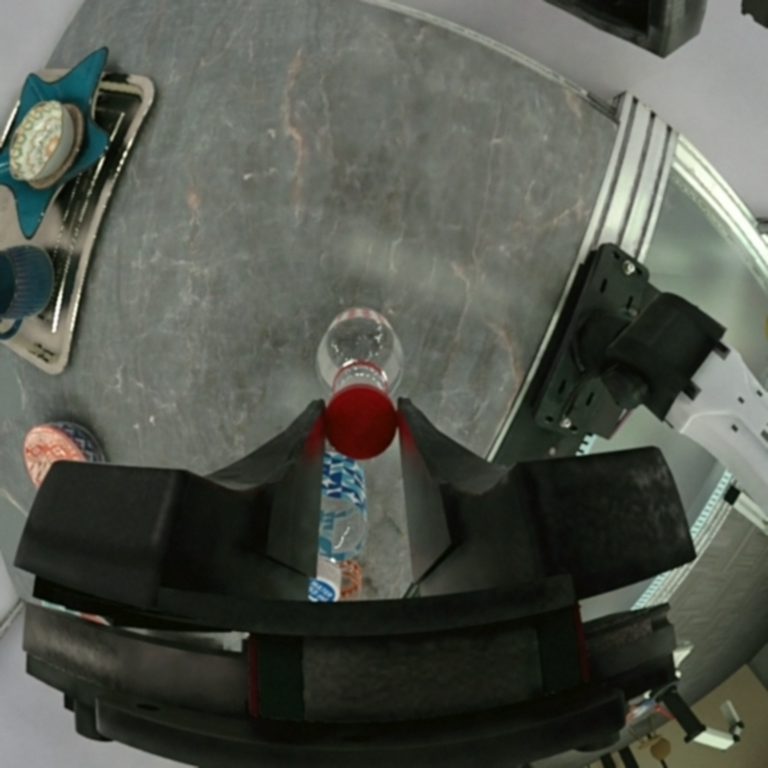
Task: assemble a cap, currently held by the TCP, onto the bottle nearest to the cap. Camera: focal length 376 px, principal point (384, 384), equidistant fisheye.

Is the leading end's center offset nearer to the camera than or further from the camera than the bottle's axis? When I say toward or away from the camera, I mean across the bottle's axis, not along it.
Nearer
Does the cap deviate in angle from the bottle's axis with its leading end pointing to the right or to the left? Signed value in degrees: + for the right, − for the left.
0
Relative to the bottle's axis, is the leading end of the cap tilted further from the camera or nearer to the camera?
Further
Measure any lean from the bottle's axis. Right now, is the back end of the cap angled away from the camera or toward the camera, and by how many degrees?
Toward the camera, 10 degrees
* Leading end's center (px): (360, 419)
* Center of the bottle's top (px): (360, 396)
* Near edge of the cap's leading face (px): (360, 383)
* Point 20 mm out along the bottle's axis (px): (360, 410)
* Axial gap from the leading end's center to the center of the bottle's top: 33.9 mm
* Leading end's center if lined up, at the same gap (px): (360, 422)
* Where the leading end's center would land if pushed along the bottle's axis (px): (360, 393)
